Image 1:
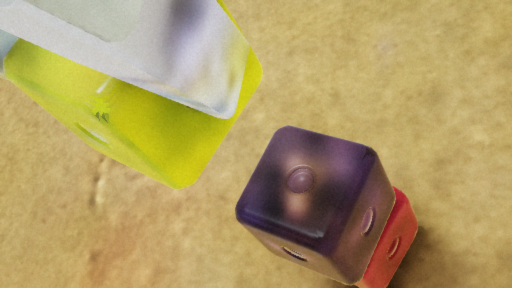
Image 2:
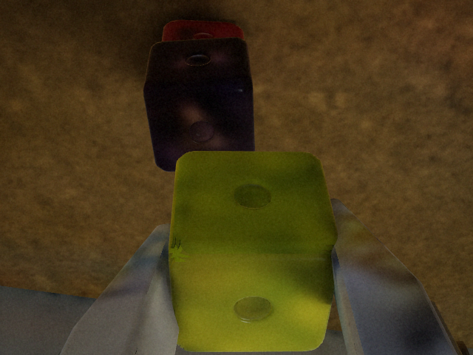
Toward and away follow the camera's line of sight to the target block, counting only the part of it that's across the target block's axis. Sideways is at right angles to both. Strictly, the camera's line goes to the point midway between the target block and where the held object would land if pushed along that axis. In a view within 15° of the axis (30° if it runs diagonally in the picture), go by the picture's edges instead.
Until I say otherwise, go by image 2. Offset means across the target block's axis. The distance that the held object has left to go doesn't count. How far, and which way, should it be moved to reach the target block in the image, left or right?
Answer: 13 mm left

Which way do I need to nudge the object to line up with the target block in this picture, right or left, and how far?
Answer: Left, 13 mm

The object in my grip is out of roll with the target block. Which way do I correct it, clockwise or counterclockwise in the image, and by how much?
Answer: Counterclockwise, by 4.4°.

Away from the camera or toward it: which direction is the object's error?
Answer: Toward the camera.

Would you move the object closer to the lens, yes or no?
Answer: No
